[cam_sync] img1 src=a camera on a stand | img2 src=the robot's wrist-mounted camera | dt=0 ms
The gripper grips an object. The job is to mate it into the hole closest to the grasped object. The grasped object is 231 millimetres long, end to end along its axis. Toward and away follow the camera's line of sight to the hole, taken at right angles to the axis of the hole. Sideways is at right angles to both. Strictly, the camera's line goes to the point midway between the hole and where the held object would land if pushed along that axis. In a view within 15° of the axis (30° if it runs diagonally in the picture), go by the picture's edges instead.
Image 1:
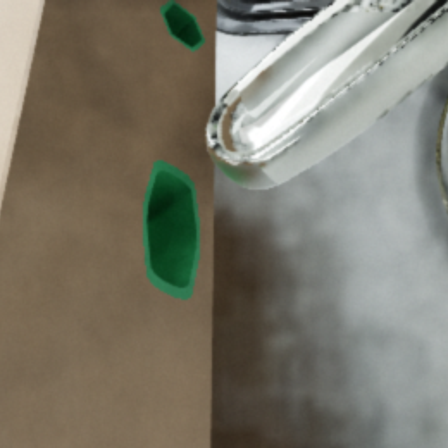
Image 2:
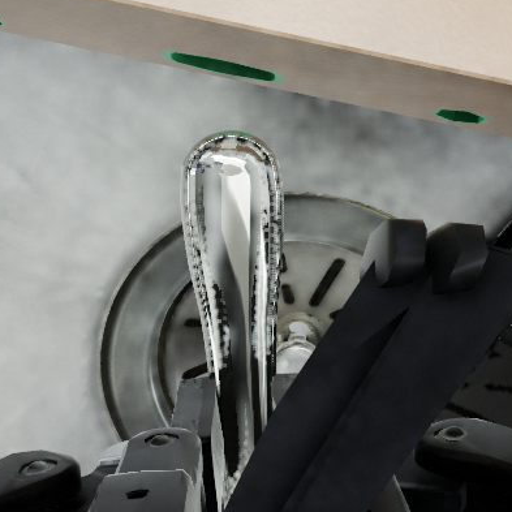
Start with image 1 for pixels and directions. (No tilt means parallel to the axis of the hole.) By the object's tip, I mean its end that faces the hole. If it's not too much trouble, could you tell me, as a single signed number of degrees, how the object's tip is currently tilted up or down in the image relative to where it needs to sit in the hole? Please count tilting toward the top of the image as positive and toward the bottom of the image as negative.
-2°
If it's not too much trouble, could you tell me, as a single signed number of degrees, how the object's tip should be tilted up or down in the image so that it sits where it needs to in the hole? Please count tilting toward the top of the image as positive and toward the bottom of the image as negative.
+2°
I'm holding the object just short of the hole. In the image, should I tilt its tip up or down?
Up
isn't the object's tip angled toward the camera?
yes
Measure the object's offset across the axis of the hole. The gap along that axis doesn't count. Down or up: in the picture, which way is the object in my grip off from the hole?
up
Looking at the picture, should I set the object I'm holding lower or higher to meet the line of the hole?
lower
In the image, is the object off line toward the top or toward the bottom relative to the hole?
Toward the top
